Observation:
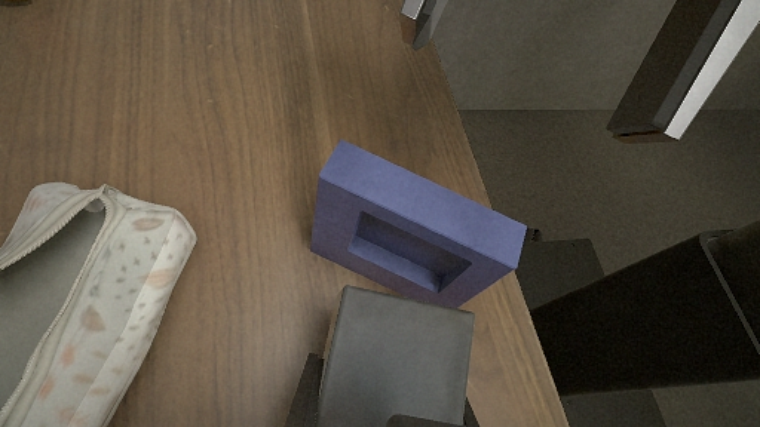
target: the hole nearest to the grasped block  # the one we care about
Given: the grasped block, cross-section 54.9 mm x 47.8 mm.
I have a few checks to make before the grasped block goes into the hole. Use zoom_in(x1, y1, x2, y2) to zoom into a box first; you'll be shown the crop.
zoom_in(260, 57, 630, 427)
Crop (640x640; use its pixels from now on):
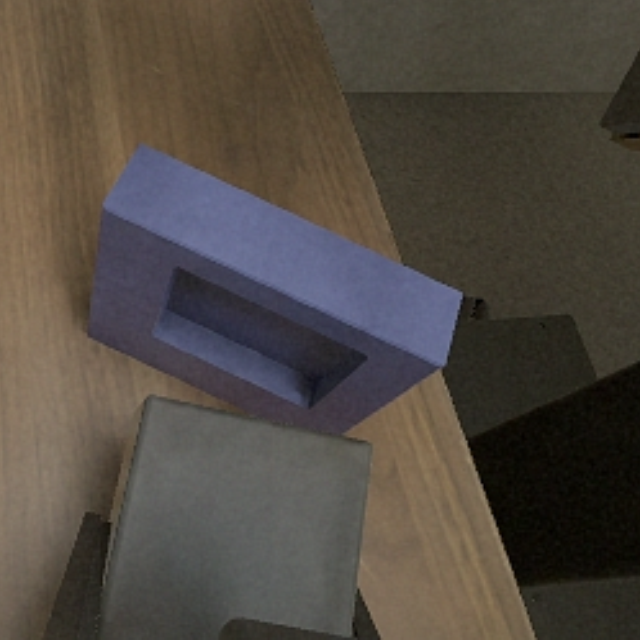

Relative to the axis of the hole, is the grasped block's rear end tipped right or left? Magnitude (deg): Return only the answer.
Right, 12°

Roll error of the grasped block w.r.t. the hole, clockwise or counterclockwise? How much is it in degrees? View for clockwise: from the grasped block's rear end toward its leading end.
Clockwise, 2°

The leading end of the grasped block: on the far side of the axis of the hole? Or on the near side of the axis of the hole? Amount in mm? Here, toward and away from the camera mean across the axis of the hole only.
Near side, 6 mm

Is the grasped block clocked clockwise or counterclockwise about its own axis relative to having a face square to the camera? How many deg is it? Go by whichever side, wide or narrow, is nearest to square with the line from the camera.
Clockwise, 11°

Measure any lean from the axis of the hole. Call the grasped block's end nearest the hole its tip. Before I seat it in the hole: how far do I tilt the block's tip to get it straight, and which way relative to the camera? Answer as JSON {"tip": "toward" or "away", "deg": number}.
{"tip": "away", "deg": 14}

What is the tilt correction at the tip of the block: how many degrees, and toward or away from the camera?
14° away from the camera

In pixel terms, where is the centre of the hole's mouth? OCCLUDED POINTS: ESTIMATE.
x=248, y=345

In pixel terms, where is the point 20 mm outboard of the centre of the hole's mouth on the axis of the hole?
x=223, y=405

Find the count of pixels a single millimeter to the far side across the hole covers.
1.5

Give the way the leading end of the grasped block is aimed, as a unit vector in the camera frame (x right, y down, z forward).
[0.19, -0.94, 0.29]

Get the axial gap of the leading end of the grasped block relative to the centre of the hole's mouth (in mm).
25 mm

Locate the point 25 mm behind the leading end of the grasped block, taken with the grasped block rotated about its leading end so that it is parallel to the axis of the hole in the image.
x=205, y=514

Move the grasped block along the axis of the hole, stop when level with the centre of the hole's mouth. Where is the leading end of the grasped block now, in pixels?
x=273, y=345
